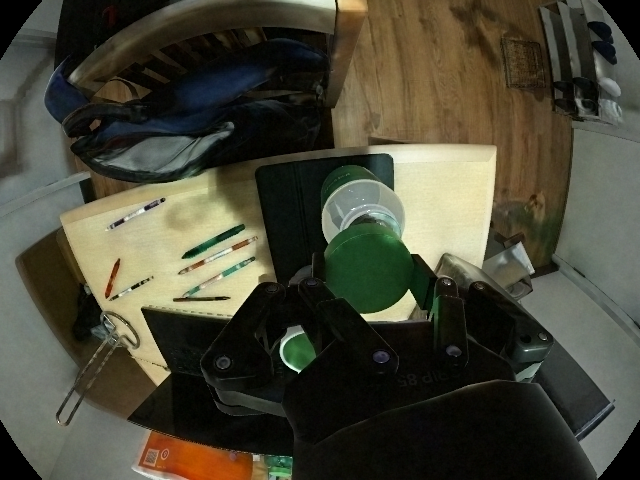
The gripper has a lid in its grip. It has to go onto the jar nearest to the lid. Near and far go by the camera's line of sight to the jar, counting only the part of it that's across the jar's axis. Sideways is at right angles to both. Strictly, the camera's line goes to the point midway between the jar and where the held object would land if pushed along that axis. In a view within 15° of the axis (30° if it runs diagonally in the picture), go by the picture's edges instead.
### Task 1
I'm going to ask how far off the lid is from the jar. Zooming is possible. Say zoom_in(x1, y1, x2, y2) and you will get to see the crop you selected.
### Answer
zoom_in(280, 150, 440, 310)
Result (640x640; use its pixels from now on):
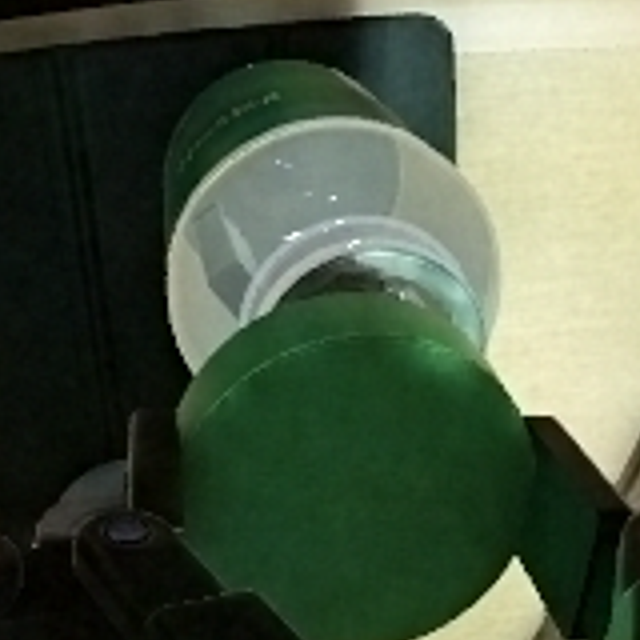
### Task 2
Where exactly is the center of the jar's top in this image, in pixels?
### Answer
x=373, y=363
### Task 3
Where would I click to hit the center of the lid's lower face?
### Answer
x=342, y=457
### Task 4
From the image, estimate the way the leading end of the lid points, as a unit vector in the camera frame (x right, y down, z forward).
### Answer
[0.01, -0.37, 0.93]
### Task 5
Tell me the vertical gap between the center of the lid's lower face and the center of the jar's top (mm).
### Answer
32.8
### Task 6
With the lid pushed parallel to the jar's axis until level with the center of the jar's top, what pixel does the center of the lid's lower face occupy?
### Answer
x=314, y=375
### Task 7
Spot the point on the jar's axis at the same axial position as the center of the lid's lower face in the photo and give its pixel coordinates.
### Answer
x=411, y=443
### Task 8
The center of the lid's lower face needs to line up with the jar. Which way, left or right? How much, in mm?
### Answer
12.0 mm right
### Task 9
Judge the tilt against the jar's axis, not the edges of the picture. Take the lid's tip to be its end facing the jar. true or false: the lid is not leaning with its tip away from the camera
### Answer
false
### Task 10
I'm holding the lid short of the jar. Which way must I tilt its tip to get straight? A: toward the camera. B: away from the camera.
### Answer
A
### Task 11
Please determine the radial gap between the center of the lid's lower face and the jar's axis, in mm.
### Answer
12.3
